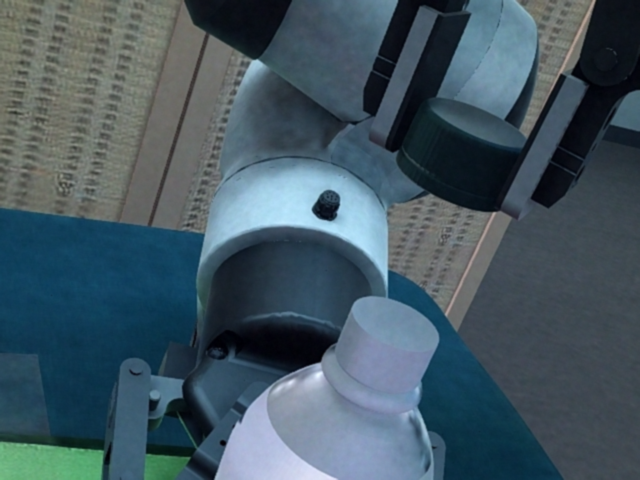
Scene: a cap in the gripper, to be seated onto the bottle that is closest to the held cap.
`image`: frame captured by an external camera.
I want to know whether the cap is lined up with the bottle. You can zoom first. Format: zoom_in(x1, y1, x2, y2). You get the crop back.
zoom_in(170, 20, 560, 410)
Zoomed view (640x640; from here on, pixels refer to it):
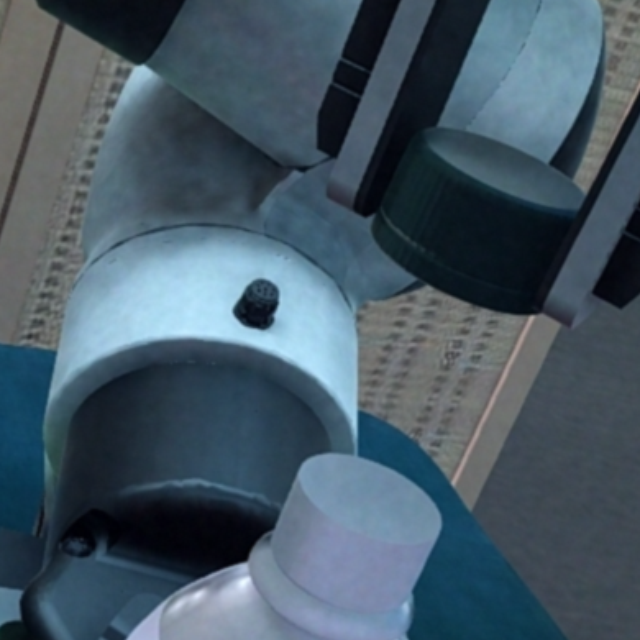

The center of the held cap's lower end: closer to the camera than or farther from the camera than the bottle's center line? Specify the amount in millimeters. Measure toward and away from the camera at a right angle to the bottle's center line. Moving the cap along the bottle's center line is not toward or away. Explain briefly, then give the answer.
Lower end at [460, 265], bottle at [370, 496]
Gap along the axis ≈ 48.0 mm
Pushed straight on, it lands at [353, 507]
Its miss has a component of 17.2 px closer to the camera
Scale that way ≈ 2.67 px/mm
Offset = 17.2 / 2.67 = 6.4 mm
=> 6.4 mm closer
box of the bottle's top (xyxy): [299, 453, 441, 543]
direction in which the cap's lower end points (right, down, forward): [-0.34, 0.84, 0.42]
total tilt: 1 deg
